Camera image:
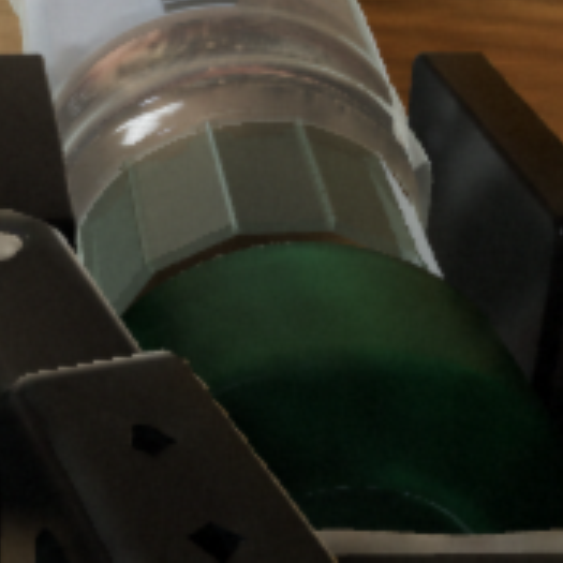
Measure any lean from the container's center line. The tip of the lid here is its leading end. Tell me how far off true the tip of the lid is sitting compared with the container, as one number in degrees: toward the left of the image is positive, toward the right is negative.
2°
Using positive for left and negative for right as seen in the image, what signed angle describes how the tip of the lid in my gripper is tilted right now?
2°
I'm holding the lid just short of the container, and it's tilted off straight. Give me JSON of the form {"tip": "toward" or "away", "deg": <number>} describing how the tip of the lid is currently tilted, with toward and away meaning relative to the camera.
{"tip": "away", "deg": 9}
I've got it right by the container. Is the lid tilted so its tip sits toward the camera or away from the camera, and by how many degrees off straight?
Tip away from the camera, 9°
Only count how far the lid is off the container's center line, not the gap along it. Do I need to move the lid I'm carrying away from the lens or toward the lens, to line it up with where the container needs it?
I need to move it away from the lens.
